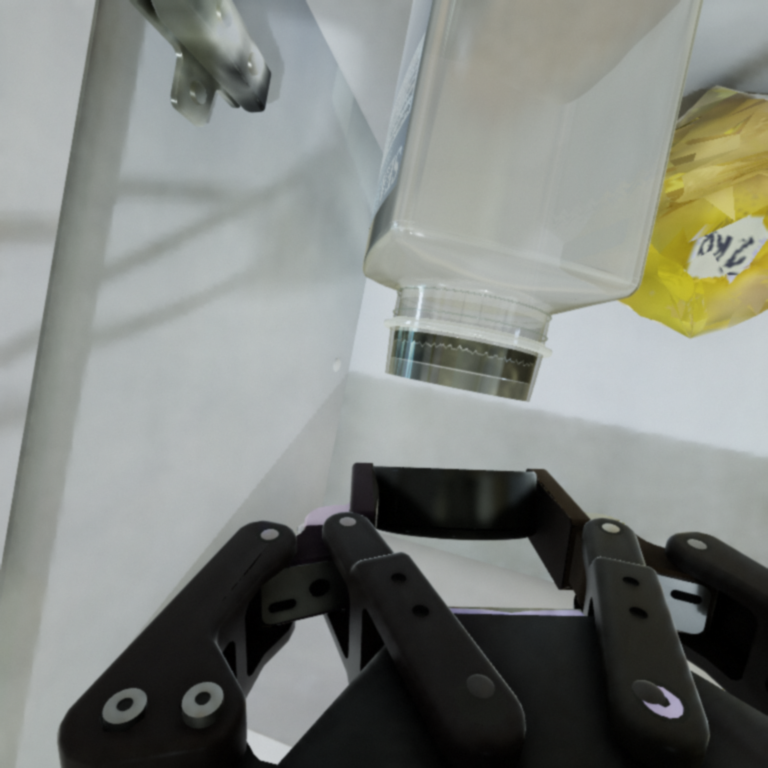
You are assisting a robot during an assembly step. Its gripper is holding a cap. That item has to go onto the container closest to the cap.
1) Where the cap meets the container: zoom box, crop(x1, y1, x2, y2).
crop(280, 290, 610, 620)
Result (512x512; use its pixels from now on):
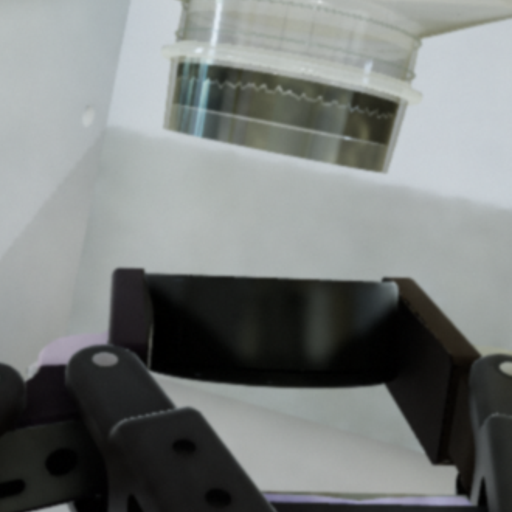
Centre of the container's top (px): (272, 150)
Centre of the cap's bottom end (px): (265, 277)
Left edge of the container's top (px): (163, 128)
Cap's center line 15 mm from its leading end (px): (264, 348)
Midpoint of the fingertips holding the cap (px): (259, 308)
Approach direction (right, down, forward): [0.19, -0.98, -0.04]
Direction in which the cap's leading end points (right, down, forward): [0.04, -0.98, 0.17]
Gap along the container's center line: 27.5 mm
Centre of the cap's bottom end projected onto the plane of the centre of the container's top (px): (291, 153)
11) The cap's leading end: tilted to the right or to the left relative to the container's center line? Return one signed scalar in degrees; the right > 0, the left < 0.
-11
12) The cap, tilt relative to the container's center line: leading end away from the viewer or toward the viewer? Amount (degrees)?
Away, 11°
